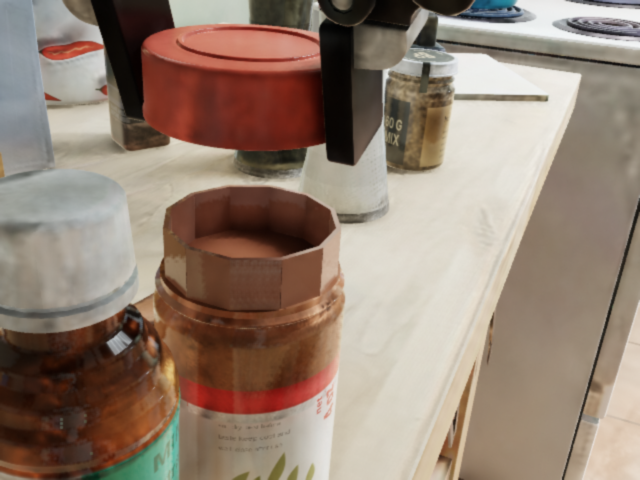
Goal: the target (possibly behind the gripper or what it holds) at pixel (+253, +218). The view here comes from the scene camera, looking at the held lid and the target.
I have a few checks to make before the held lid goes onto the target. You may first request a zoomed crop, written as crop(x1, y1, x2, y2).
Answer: crop(80, 10, 420, 350)
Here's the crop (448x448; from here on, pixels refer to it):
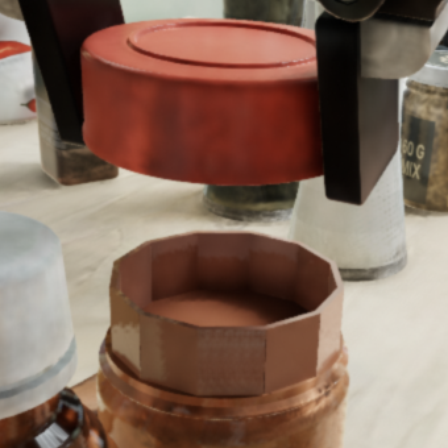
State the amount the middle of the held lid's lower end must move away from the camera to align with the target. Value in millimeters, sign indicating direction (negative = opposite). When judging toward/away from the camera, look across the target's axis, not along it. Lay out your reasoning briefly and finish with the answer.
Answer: Bottom at (224, 138), target at (228, 274)
Gap along the axis ≈ 28.0 mm
Pushed straight on, it lands at (223, 263)
Its miss has a component of 10.6 px further from the camera
Scale that way ≈ 1.98 px/mm
Offset = 10.6 / 1.98 = 5.4 mm
Answer: -5.4
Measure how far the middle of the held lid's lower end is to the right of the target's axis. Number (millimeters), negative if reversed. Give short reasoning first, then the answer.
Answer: Bottom at (224, 138), target at (228, 274)
Gap along the axis ≈ 28.0 mm
Pushed straight on, it lands at (223, 263)
Its miss has a component of 5.1 px to the left
Scale that way ≈ 4.7 px/mm
Offset = 5.1 / 4.7 = 1.1 mm
Answer: -1.1
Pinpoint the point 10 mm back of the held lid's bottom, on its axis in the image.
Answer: (226, 89)
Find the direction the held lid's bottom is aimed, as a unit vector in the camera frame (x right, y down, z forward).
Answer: [-0.07, 0.88, 0.46]
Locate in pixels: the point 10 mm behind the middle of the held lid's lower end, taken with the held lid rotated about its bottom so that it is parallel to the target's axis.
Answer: (225, 89)
